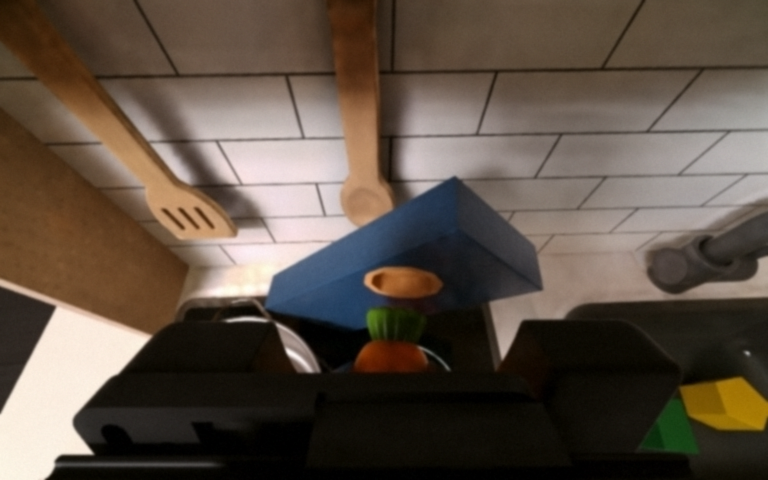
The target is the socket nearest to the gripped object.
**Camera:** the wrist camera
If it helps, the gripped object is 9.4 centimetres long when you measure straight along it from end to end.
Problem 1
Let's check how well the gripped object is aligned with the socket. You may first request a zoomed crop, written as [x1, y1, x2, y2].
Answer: [330, 230, 510, 410]
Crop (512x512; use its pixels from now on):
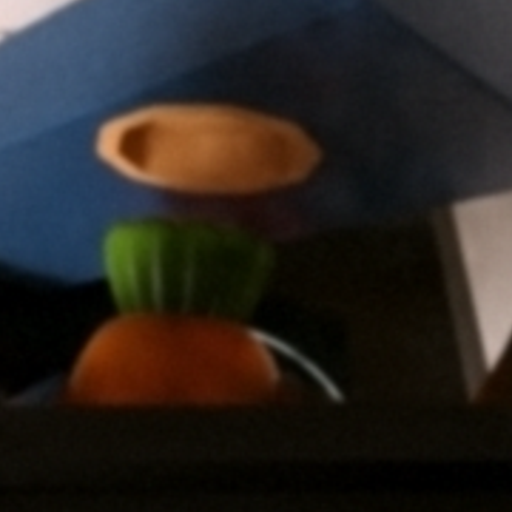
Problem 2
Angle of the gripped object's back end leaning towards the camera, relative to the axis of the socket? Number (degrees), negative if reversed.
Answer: -5
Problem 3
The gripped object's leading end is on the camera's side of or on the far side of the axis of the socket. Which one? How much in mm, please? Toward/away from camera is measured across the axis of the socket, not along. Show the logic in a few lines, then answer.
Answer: Leading end at [190, 219], socket at [207, 153]
Gap along the axis ≈ 10.3 mm
Pushed straight in, it lands at [193, 167]
Its miss has a component of 14.7 px away from the camera
Scale that way ≈ 2.04 px/mm
Offset = 14.7 / 2.04 = 7.2 mm
So: 7.2 mm to the far side
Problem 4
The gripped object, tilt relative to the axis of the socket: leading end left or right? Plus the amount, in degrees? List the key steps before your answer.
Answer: Leading end at [190, 219]
30 mm back along its center line: [177, 393]
If it were straight, that would be at [179, 391]
The difference has a component of 2.3 px left
At about 5.89 px/mm, that's 2.3 / 5.89 = 0.4 mm
Its back end leans asin(0.4 / 30) = 1° that way, so its leading end points right
So: 1° right
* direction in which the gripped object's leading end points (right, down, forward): [0.09, -0.90, 0.43]
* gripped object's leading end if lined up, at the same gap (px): [204, 207]
